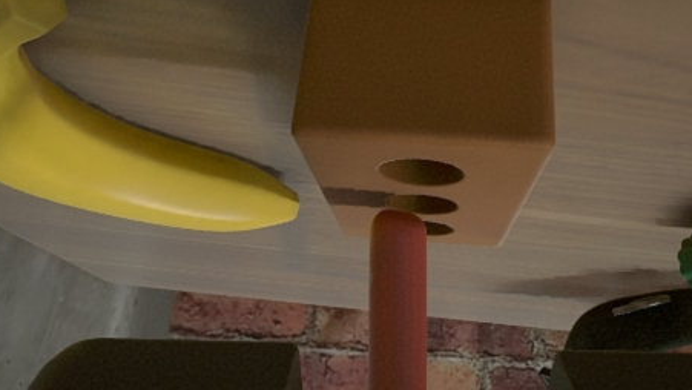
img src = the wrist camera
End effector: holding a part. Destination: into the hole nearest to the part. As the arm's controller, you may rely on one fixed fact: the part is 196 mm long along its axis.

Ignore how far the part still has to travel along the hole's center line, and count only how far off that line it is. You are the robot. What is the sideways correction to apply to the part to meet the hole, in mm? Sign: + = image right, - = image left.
+6.0 mm

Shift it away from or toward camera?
Away
